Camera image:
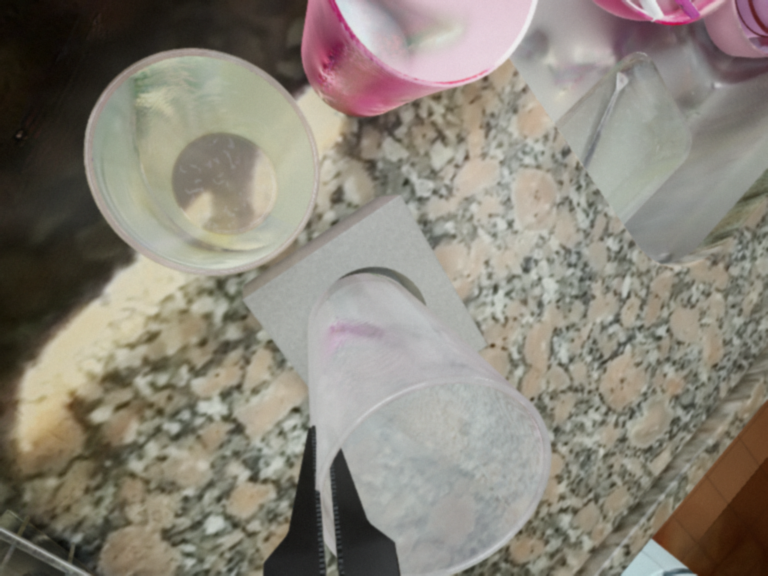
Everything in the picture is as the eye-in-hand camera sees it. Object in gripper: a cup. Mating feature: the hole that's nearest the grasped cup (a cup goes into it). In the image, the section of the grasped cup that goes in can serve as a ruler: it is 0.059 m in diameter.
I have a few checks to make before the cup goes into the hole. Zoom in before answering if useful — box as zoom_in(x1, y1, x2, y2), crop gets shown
zoom_in(180, 186, 570, 576)
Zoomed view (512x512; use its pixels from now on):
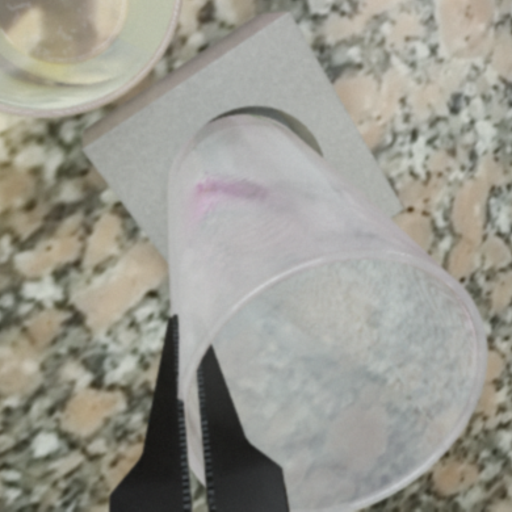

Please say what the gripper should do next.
Tilt the cup's tail end 3° to the right and 9° toward the top of the picture, pivoting on its leading end. Shift the cup 6.6 mm to the right and 2.5 mm toward the bottom of the picture. Then push it straight in.

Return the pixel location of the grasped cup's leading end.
(240, 182)

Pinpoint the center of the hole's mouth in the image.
(253, 183)

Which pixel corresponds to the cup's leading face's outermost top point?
(241, 113)

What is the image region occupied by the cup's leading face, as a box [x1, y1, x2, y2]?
[168, 113, 308, 246]

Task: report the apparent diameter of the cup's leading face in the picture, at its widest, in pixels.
144 px

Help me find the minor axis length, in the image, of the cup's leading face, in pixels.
129 px

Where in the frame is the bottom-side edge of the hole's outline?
(253, 258)

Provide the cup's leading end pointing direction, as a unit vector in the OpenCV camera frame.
[-0.23, -0.31, 0.92]

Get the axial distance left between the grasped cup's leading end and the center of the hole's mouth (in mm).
5.3 mm

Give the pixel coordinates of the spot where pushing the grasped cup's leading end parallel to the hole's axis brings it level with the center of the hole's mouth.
(237, 178)

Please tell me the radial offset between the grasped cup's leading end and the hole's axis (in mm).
7.0 mm
